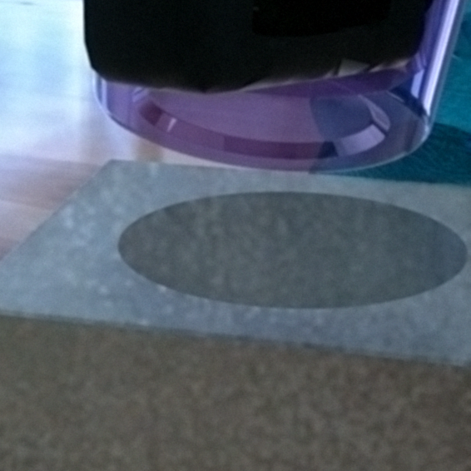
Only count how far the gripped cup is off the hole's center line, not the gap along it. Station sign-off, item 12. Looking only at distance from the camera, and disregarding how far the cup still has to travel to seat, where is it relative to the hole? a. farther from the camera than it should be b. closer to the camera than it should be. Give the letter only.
b
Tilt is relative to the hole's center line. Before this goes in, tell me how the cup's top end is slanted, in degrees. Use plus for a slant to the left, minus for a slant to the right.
-6°
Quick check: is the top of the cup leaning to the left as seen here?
No.
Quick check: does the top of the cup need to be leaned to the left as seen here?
Yes.
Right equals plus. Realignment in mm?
6.3 mm
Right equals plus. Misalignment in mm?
-6.3 mm
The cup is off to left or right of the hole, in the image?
Left
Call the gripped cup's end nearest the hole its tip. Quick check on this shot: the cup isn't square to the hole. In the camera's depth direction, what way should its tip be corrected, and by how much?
Toward the camera, 5°
